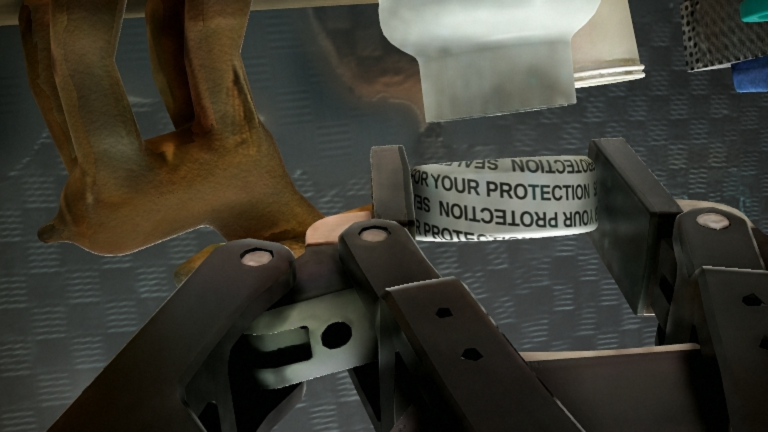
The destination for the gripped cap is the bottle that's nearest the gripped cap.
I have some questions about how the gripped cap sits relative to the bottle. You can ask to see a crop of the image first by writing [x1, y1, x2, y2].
[290, 0, 620, 330]
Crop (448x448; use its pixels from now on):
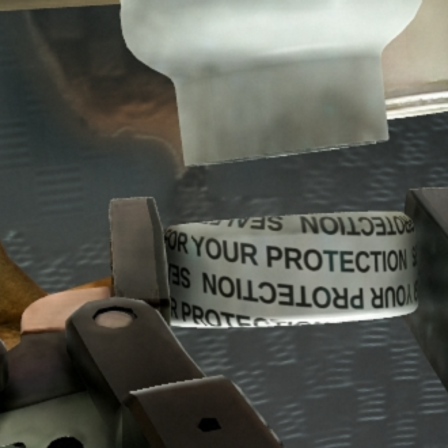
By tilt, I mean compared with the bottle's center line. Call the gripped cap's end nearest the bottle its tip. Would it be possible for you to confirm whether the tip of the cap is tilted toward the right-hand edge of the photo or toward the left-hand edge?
It is tilted toward the right-hand edge.
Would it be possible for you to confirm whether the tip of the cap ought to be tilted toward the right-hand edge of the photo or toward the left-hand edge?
It ought to be tilted toward the left-hand edge.
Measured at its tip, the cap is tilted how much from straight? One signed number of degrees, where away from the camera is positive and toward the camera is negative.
+4°
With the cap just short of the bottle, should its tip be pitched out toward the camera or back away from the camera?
Out toward the camera
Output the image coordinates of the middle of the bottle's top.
[285, 154]
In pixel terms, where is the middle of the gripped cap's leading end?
[282, 219]
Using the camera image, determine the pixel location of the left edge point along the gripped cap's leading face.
[158, 227]
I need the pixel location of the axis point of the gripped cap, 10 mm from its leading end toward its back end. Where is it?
[286, 284]
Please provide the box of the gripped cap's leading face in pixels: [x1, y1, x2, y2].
[158, 210, 410, 228]
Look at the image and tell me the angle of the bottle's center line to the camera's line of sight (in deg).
89 degrees
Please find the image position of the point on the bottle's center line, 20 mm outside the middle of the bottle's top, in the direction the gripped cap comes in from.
[299, 279]
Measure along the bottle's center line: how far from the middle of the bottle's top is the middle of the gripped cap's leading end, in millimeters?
10.1 mm
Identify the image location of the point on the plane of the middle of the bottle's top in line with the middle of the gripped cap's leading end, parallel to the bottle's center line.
[275, 155]
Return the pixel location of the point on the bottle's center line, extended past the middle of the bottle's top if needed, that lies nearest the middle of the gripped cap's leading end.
[292, 217]
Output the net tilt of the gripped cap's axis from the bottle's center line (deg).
5 degrees
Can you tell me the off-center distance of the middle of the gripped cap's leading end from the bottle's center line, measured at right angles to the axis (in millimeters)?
4.0 mm
